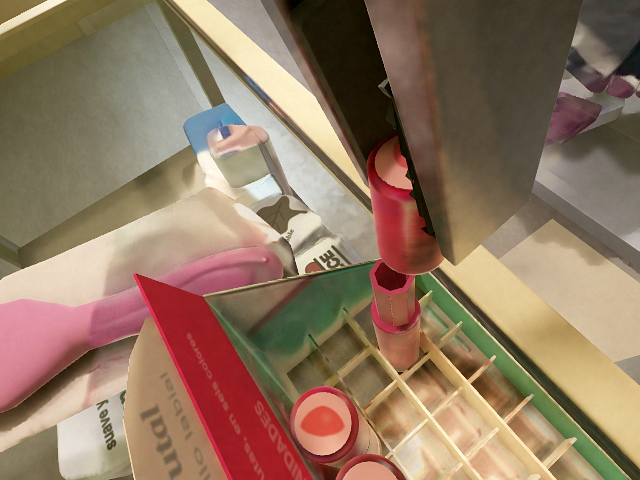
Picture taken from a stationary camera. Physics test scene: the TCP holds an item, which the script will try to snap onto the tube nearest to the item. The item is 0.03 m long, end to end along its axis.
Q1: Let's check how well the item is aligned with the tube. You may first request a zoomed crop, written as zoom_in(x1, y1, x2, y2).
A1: zoom_in(320, 190, 470, 340)
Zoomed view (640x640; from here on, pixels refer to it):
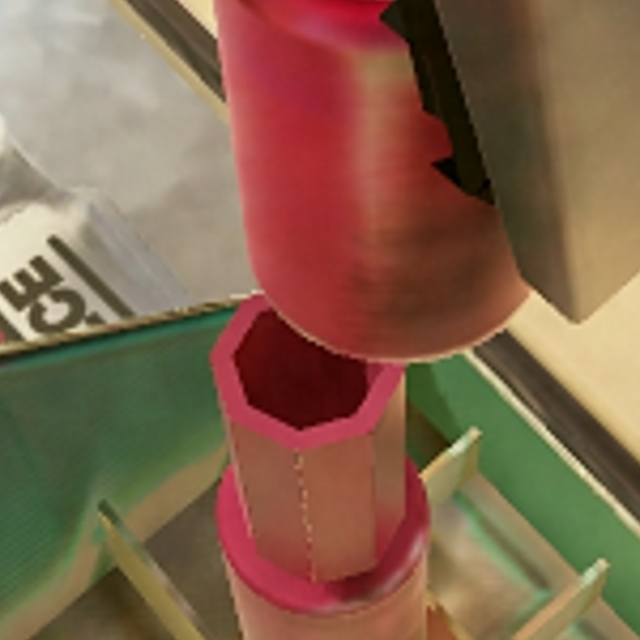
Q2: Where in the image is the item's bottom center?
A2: [395, 234]
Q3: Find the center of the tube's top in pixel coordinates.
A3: [305, 361]
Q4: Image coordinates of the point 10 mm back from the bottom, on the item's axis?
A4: [395, 136]
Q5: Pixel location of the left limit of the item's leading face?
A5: [246, 241]
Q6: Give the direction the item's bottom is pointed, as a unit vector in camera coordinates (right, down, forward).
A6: [0.19, 0.53, 0.83]
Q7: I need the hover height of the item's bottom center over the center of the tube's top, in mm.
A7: 18 mm
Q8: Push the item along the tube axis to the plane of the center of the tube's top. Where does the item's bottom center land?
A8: [396, 372]
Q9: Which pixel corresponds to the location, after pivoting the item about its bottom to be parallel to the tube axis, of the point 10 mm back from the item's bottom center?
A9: [394, 139]
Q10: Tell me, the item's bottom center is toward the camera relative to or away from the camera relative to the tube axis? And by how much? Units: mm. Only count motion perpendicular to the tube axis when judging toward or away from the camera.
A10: Toward, 1 mm
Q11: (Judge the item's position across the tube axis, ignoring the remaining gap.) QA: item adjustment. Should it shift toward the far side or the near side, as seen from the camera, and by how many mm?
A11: Far side, 1 mm
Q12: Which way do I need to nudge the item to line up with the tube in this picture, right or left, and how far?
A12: Left, 6 mm
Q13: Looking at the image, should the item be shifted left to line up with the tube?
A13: Yes
